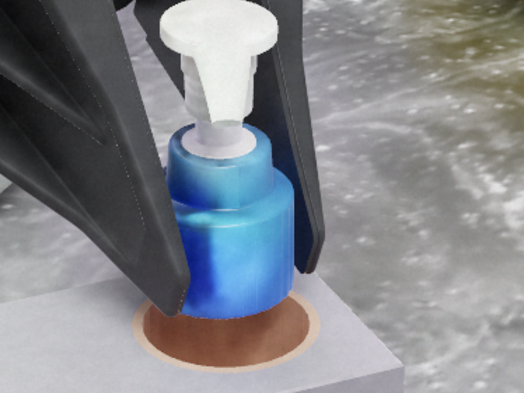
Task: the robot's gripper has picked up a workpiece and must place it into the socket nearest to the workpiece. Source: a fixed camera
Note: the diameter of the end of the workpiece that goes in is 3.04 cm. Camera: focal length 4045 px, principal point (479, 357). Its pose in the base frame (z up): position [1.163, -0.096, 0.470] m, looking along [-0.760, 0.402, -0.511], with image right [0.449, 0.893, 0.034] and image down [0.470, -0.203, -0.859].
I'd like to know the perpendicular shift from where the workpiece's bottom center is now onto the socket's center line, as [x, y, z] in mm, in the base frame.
[2.8, 0.4, 0.0]
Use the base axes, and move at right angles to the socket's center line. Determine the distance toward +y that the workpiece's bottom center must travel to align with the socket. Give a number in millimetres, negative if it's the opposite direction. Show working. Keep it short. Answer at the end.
Move to the right ≈ 1.5 mm, along [0.40, 0.92, 0.00]
Move away from the viewer ≈ -2.4 mm, along [-0.92, 0.40, 0.00]
y: 1.5 × 0.92 + -2.4 × 0.4 = 0.4 mm
Answer: 0.4
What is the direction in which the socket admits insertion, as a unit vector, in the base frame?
[0.00, 0.00, -1.00]
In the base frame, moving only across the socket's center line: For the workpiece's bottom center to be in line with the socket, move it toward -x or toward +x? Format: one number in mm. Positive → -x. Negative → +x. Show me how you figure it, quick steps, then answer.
Move to the right ≈ 1.5 mm, along [0.40, 0.92, 0.00]
Move away from the viewer ≈ -2.4 mm, along [-0.92, 0.40, 0.00]
x: 1.5 × 0.4 + -2.4 × -0.92 = 2.8 mm
Answer: -2.8
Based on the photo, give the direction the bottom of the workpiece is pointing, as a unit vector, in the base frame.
[0.00, -0.01, -1.00]
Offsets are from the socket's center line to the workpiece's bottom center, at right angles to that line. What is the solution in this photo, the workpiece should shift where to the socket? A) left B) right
B
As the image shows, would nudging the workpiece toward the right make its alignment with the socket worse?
No
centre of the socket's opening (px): (226, 323)
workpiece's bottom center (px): (218, 283)
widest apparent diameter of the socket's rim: 167 px
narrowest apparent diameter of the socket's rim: 85 px
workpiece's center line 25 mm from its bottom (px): (219, 172)
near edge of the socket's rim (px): (226, 367)
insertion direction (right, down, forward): [-0.03, 0.86, 0.51]
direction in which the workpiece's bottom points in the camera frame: [-0.04, 0.86, 0.51]
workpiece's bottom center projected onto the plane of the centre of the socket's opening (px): (218, 317)
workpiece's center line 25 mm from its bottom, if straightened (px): (218, 173)
